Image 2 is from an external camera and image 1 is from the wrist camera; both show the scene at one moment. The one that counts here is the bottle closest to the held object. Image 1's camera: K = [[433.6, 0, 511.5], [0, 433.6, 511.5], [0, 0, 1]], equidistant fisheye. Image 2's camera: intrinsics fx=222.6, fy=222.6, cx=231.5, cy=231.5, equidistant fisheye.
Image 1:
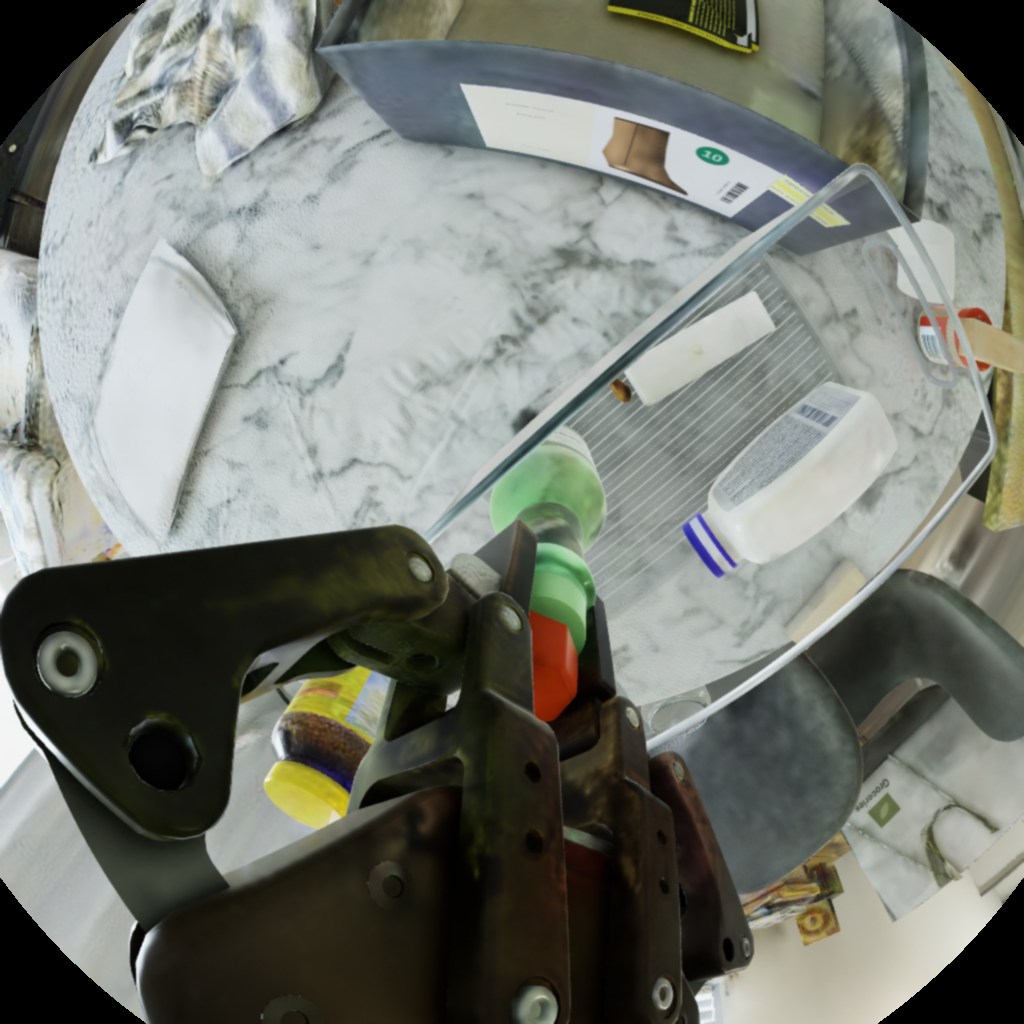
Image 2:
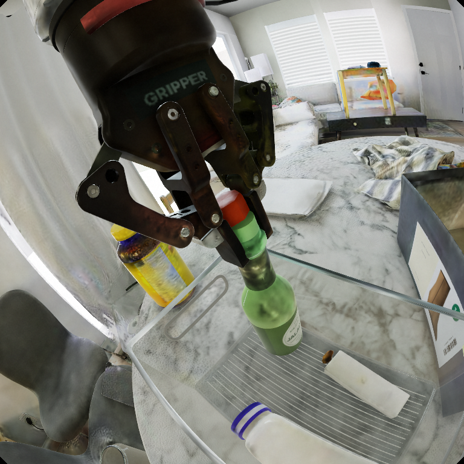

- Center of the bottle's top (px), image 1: [538, 637]
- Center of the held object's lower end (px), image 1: [524, 651]
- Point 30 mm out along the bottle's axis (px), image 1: [530, 736]
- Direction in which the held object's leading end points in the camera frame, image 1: [0.11, -0.43, 0.89]
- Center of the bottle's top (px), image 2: [237, 219]
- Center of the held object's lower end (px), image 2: [231, 216]
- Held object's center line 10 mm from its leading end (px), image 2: [225, 204]
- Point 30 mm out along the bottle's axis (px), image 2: [221, 178]
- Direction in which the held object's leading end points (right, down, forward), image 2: [0.42, 0.74, 0.53]
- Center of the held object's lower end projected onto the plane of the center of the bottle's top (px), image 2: [232, 218]
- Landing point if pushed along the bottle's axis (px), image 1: [525, 647]

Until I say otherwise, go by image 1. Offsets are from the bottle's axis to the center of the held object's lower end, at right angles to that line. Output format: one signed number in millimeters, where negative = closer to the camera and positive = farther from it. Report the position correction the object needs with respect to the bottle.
-3.4

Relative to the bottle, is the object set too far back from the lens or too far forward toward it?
Too far back from the lens, 3.4 mm.

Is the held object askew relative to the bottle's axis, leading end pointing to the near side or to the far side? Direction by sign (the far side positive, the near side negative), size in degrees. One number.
-6

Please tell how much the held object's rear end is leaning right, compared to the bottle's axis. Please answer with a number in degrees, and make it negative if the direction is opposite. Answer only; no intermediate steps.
0
